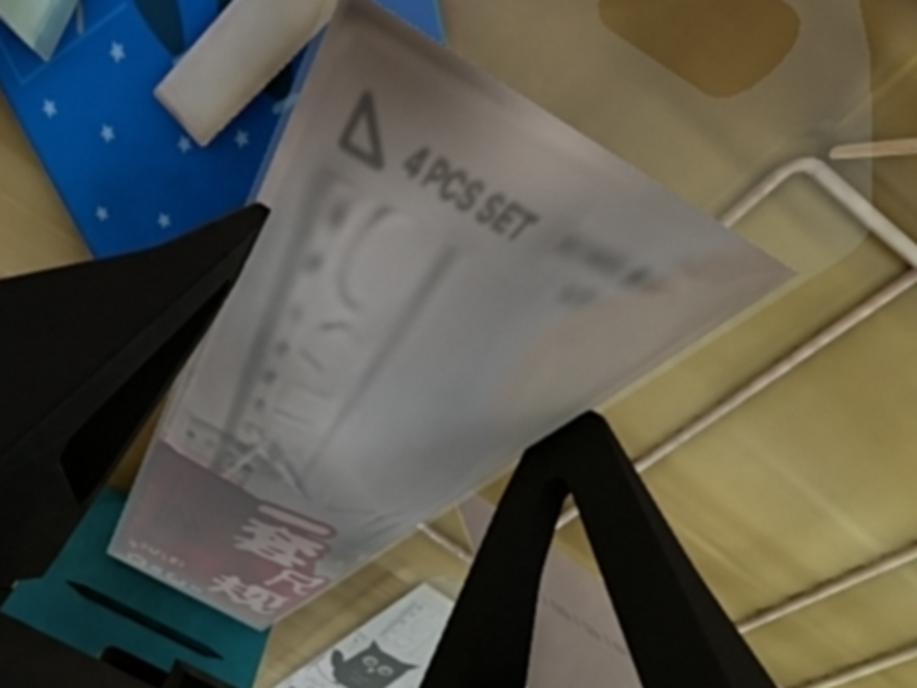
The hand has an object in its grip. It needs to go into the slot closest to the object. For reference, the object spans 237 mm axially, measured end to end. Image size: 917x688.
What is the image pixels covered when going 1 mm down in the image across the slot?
2.3
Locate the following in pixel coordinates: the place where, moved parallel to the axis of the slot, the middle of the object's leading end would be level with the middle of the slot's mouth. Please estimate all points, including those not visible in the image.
(180, 597)
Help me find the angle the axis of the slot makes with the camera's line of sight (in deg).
11
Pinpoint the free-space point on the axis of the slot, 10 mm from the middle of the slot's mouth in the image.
(148, 617)
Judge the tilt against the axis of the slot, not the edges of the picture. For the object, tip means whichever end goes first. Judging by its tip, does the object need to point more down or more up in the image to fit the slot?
up
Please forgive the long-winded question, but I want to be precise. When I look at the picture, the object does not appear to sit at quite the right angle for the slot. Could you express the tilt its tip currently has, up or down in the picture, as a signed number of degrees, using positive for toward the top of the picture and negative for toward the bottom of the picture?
-5°
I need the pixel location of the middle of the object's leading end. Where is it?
(184, 593)
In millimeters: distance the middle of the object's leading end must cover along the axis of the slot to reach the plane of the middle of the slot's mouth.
Hard to tell when looking along the axis: roughly 0 to 19 mm. A side view would help.
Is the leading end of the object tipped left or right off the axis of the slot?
left
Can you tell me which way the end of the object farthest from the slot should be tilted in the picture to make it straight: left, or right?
Left
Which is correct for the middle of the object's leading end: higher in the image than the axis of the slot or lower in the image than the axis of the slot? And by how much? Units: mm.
12 mm higher
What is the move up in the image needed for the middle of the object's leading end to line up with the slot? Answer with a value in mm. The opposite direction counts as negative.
-12
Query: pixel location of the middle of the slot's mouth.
(145, 621)
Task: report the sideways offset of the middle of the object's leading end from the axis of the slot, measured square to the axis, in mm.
20
